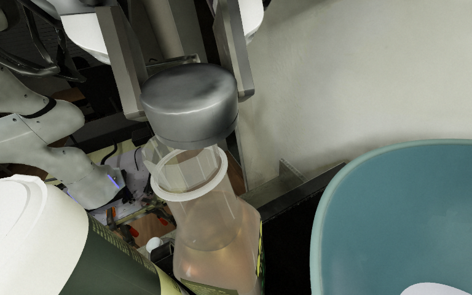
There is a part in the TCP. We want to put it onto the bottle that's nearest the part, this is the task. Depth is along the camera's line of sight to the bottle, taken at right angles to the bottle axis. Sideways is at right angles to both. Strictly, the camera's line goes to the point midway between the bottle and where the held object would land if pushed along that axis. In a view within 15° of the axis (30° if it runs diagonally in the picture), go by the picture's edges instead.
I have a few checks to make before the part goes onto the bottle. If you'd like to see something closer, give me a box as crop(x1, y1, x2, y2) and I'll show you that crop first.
crop(130, 30, 300, 200)
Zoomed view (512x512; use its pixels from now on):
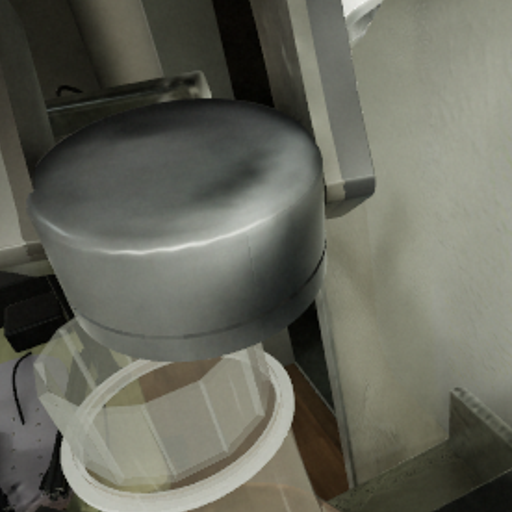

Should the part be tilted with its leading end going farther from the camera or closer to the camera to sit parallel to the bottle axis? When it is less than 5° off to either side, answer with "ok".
Closer

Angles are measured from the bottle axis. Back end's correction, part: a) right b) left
b

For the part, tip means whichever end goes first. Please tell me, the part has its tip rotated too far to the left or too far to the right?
Too far to the left.

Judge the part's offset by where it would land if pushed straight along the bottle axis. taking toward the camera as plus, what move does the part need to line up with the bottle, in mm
+3.5 mm

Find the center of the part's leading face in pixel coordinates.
(202, 269)

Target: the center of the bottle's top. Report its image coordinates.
(144, 336)

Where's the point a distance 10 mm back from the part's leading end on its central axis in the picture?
(190, 212)

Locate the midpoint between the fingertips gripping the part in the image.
(198, 246)

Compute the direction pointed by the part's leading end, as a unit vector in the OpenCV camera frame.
[0.01, 0.67, 0.74]

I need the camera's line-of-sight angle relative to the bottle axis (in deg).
58

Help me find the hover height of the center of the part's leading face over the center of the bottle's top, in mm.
5.8

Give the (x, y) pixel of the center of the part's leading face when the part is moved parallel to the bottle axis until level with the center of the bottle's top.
(212, 301)
